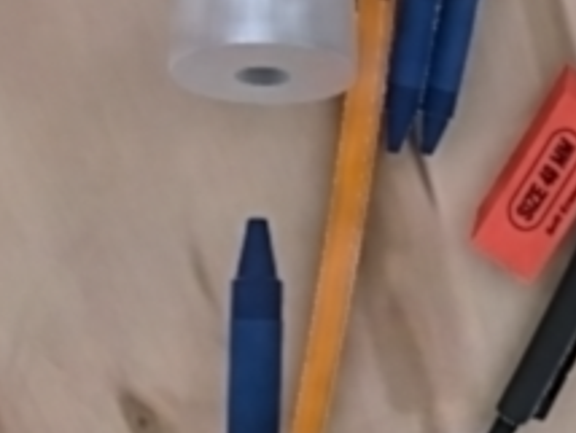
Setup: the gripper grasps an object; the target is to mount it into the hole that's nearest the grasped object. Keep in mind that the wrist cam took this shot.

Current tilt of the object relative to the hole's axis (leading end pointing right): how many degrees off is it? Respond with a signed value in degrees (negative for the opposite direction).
-1
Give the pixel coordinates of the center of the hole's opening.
(263, 76)
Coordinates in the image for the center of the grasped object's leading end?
(257, 217)
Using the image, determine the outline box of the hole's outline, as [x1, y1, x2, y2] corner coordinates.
[233, 66, 292, 85]
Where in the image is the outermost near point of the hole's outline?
(263, 66)
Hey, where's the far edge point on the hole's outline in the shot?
(262, 85)
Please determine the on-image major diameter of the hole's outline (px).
59
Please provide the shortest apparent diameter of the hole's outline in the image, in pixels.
19
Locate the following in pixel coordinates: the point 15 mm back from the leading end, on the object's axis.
(256, 319)
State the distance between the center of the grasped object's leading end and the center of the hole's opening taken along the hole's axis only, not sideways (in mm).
23
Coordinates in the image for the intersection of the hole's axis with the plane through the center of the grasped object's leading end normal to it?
(260, 219)
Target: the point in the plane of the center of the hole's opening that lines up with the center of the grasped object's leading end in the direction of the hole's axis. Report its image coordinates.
(259, 72)
